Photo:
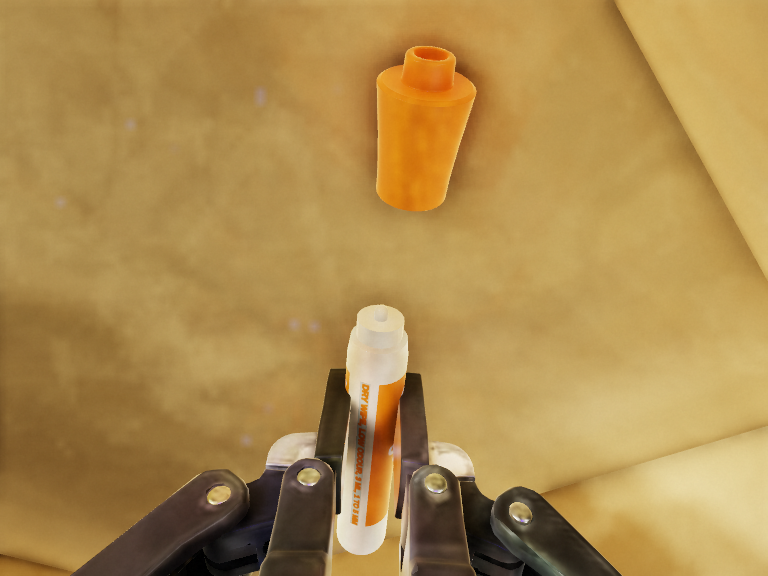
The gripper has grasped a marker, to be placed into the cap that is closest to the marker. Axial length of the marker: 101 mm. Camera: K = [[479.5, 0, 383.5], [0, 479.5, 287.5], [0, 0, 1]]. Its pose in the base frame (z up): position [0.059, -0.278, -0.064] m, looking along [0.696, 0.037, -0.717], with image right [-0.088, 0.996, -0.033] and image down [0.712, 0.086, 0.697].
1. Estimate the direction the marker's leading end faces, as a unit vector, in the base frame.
[-0.97, -0.01, -0.22]

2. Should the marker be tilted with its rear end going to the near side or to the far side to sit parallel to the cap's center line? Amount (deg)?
13° to the far side

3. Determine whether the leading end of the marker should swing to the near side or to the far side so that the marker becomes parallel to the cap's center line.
Near side

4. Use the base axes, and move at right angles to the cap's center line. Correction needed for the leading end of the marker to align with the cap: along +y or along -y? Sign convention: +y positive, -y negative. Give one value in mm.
3.5

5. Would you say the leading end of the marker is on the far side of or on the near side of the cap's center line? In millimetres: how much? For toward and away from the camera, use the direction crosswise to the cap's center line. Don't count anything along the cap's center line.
4.6 mm to the near side

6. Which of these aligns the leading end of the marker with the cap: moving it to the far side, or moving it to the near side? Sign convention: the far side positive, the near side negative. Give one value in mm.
4.6

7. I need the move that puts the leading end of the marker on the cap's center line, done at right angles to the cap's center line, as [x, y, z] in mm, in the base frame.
[0.0, 3.5, -4.4]

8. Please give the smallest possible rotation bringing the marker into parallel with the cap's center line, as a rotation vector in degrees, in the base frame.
[0, 13, -1]

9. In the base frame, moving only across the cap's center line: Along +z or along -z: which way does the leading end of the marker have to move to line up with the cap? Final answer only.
-z

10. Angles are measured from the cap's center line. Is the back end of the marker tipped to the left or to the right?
right
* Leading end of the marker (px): (382, 305)
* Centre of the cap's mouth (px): (411, 190)
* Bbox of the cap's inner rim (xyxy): [379, 173, 442, 209]
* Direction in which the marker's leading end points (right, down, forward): [0.08, -0.85, -0.52]
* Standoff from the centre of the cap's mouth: 32.9 mm
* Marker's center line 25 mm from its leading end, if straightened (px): (374, 362)
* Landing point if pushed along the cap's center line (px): (395, 200)
